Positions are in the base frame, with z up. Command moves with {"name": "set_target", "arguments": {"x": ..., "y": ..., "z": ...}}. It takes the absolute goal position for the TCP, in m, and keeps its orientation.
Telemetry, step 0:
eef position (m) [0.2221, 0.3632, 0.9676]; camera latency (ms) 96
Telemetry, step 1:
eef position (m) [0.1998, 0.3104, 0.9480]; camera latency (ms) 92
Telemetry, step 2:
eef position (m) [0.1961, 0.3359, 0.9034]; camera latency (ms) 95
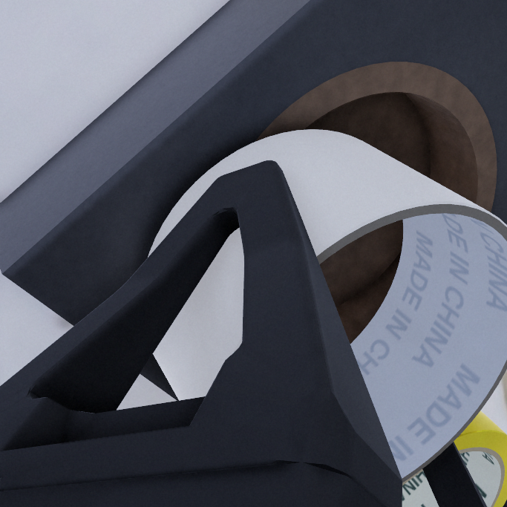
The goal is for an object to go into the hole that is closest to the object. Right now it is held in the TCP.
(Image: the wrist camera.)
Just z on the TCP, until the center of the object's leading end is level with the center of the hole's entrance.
{"name": "set_target", "arguments": {"x": 0.1961, "y": 0.3359, "z": 0.9004}}

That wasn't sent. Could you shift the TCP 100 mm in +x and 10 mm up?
{"name": "set_target", "arguments": {"x": 0.2961, "y": 0.3359, "z": 0.9134}}

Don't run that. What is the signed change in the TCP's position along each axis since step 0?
[-0.0260, -0.0273, -0.0642]

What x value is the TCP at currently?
0.1961 m
